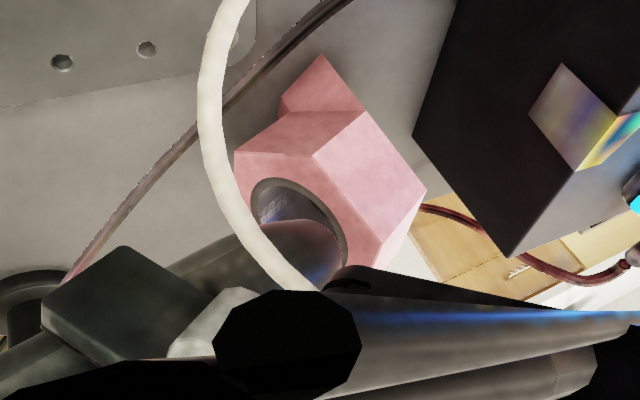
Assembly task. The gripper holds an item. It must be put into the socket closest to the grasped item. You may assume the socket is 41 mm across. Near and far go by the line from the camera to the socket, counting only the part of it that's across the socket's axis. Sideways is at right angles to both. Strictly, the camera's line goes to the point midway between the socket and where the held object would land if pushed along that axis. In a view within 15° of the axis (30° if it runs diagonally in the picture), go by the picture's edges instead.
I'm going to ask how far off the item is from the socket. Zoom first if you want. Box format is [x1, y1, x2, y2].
[200, 80, 500, 380]
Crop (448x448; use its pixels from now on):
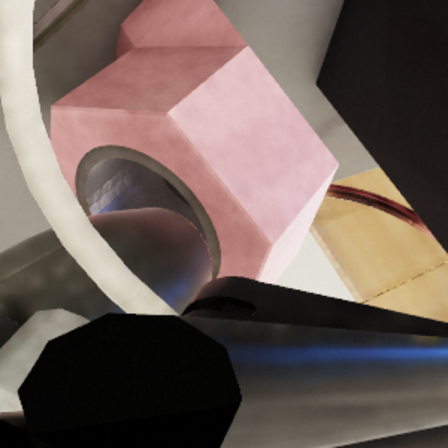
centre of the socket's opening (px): (144, 223)
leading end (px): (169, 255)
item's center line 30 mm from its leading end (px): (92, 311)
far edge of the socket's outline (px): (117, 252)
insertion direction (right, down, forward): [0.56, -0.54, 0.63]

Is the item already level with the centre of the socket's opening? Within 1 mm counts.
no
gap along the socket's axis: 1.38 cm
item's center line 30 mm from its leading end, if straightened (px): (88, 340)
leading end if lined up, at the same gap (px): (112, 254)
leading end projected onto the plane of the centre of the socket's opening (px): (200, 222)

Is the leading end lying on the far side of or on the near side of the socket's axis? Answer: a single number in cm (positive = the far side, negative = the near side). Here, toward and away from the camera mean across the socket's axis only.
-1.78

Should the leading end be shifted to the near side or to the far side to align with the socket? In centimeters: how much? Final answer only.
far side, 1.78 cm

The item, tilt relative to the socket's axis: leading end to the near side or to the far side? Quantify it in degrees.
far side, 16°

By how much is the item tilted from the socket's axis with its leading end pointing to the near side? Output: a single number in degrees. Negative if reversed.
-16
